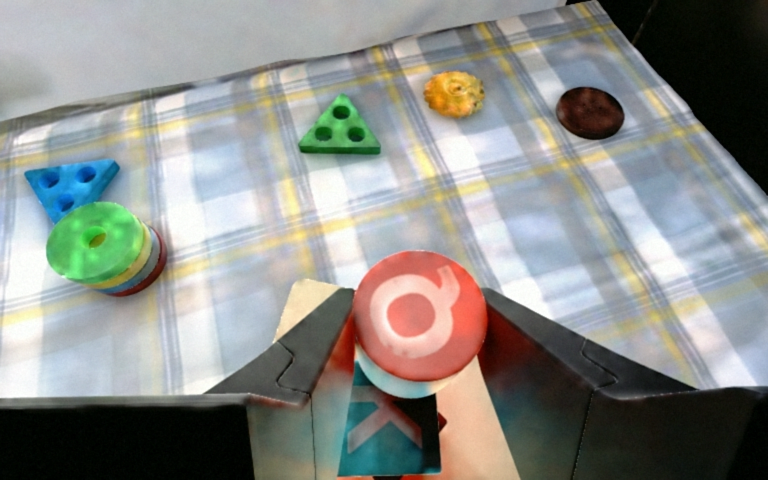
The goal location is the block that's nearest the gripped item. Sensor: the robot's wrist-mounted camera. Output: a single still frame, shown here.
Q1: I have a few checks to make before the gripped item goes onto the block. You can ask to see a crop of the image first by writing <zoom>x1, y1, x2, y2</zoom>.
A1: <zoom>190, 100, 570, 480</zoom>
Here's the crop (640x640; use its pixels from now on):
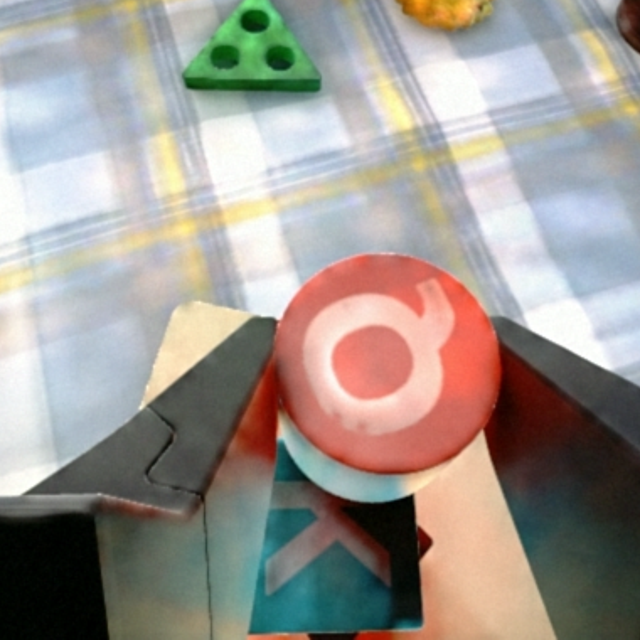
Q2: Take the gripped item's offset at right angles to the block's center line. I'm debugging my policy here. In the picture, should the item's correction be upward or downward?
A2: Downward
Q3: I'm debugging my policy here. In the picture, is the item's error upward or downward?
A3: Upward
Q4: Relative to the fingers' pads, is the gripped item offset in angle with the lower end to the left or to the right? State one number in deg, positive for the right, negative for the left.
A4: 0.1
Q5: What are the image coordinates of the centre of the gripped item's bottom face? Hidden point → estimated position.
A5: (369, 406)
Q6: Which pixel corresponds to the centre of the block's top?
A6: (327, 528)
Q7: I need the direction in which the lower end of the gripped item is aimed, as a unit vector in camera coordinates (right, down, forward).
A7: [-0.04, 0.45, 0.89]
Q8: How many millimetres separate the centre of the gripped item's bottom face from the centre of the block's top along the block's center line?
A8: Hard to tell from nearly end-on: probably 0 to 5 mm. A side view would settle it.
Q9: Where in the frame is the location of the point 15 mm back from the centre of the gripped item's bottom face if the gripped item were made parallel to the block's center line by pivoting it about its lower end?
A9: (376, 382)
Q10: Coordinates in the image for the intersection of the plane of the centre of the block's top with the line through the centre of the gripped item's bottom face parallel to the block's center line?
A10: (368, 410)
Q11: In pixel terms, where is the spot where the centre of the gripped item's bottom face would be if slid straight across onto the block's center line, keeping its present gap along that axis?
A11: (327, 527)
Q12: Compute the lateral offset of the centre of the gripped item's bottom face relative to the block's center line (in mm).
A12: 20.0
